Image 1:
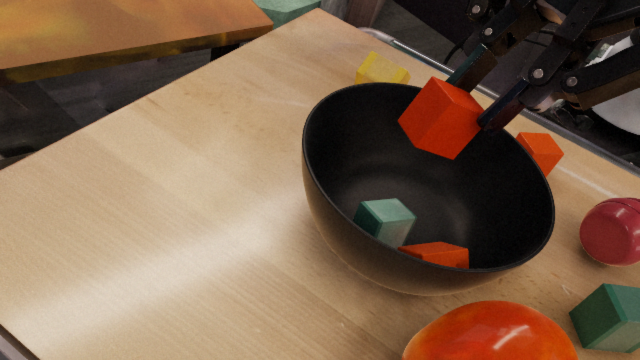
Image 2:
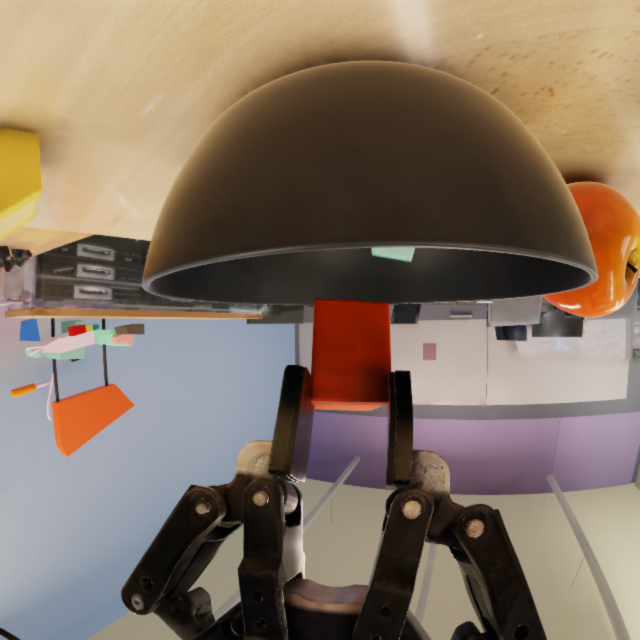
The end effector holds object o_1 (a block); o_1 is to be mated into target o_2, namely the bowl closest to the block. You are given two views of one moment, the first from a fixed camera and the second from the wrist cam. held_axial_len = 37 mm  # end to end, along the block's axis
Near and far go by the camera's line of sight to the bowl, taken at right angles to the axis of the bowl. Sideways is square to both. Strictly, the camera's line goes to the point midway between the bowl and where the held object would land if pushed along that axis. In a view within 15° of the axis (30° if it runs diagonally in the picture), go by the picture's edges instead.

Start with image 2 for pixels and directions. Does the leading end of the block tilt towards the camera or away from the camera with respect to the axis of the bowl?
away
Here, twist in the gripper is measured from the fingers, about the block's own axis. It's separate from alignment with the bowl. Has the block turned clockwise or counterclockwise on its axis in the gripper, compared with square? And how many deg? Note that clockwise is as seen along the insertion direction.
clockwise, 12 degrees
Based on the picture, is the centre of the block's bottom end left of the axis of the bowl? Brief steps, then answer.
Leading end at [347, 317], bowl at [370, 293]
Gap along the axis ≈ 9.3 mm
Pushed straight in, it lands at [346, 294]
Its miss has a component of 23.4 px left
Scale that way ≈ 2.45 px/mm
Offset = 23.4 / 2.45 = 9.6 mm
Answer: yes
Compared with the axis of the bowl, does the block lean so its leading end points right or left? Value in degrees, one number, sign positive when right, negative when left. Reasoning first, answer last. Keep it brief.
Leading end at [347, 317]
30 mm back along its center line: [345, 389]
If it were straight, that would be at [347, 389]
The difference has a component of 1.3 px left
At about 2.49 px/mm, that's 1.3 / 2.49 = 0.5 mm
Its tail end leans asin(0.5 / 30) = 1° that way, so its leading end points right
Answer: 1
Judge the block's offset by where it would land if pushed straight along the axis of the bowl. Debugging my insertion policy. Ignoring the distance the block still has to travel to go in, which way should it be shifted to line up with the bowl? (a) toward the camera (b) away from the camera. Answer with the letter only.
a
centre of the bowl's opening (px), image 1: [430, 160]
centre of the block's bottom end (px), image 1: [424, 140]
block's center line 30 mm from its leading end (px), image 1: [454, 104]
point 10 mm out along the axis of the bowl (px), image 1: [436, 149]
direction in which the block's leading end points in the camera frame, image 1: [-0.51, 0.70, 0.49]
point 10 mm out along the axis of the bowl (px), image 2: [370, 318]
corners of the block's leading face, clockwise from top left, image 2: [314, 297], [389, 301], [371, 332], [312, 329]
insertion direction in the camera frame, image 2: [-0.01, -1.00, 0.01]
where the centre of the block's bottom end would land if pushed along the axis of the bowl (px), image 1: [419, 151]
